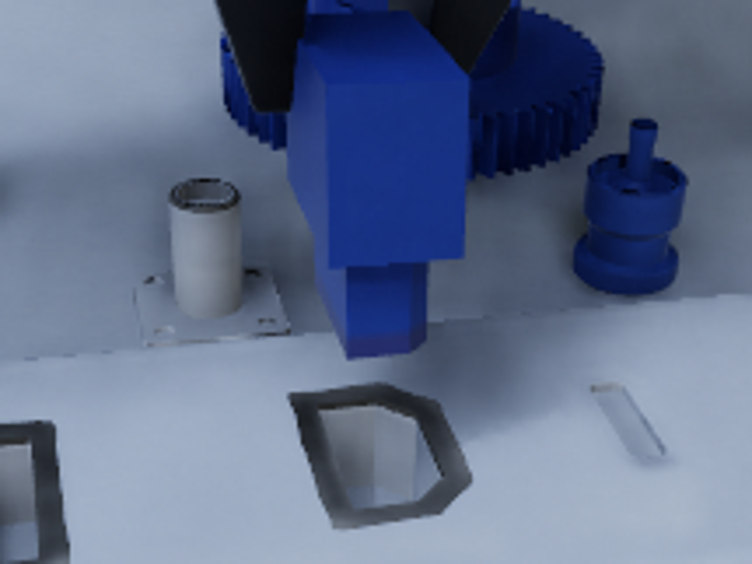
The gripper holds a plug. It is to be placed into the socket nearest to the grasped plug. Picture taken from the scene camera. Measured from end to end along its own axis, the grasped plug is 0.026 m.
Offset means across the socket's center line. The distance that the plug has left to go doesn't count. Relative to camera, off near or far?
Far
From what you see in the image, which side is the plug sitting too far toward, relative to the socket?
The left
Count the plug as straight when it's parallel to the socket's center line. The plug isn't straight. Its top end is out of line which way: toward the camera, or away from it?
away
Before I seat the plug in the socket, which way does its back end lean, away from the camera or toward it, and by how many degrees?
Away from the camera, by 4 degrees.
